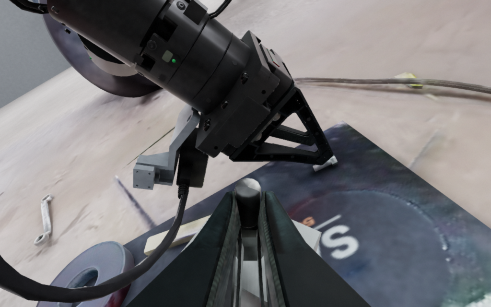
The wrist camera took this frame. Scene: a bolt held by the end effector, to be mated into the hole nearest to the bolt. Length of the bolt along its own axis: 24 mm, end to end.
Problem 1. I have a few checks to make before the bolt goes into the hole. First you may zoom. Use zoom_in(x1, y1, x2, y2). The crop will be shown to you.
zoom_in(170, 167, 310, 307)
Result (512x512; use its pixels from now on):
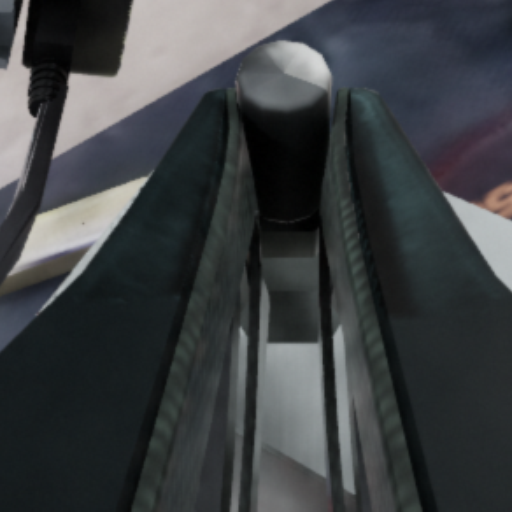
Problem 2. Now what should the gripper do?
It's lined up and straight, so guide it straight in.
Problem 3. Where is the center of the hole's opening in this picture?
(288, 283)
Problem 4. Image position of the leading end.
(285, 221)
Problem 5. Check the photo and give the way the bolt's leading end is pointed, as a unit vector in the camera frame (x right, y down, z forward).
[0.00, 0.75, 0.66]
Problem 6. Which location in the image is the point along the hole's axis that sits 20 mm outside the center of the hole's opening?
(285, 181)
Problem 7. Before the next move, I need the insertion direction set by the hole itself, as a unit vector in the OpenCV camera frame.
[0.02, 0.76, 0.65]
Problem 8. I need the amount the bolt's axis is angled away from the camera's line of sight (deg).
34°
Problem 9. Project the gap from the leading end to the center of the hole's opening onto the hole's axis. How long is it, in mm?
14.9 mm
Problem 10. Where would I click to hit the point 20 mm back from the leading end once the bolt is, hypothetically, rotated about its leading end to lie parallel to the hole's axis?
(281, 98)
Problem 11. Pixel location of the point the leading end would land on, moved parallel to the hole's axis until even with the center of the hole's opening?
(287, 295)
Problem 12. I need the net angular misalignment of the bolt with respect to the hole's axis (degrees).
1°
